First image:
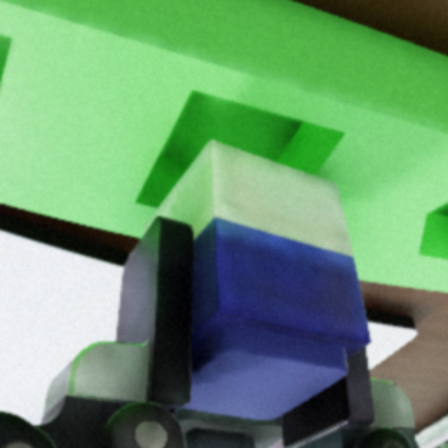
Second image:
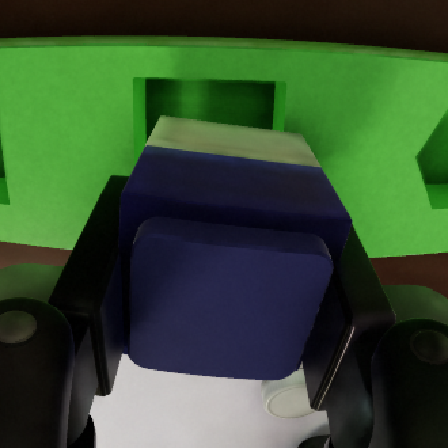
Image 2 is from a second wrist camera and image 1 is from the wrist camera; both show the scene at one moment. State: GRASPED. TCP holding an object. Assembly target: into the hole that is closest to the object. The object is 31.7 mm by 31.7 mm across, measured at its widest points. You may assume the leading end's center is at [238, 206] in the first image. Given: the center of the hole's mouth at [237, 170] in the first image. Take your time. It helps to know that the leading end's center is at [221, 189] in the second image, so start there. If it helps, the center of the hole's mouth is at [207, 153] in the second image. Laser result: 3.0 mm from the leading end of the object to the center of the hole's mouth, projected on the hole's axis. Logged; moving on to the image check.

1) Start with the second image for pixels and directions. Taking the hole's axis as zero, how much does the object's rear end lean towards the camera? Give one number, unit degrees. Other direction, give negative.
-1
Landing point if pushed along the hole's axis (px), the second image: [221, 184]
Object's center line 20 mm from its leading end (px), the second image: [222, 234]
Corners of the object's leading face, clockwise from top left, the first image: [210, 137], [337, 182], [260, 260], [142, 226]
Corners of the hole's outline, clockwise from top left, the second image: [132, 77], [287, 82], [275, 220], [136, 215]

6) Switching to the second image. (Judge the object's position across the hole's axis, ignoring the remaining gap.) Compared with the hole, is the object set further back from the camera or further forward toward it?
Further back

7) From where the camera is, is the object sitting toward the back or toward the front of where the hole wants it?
back

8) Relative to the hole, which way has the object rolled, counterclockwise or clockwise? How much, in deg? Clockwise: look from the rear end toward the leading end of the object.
6° clockwise

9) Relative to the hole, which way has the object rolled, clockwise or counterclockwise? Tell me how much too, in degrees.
6° clockwise
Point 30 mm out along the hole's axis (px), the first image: [250, 286]
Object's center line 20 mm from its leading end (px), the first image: [244, 282]
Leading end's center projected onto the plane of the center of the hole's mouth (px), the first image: [237, 196]

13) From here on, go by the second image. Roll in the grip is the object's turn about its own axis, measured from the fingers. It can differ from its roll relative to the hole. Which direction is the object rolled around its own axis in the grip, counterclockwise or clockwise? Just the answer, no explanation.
Clockwise

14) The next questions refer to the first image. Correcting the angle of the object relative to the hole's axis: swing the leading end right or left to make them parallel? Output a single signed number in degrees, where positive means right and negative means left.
-1
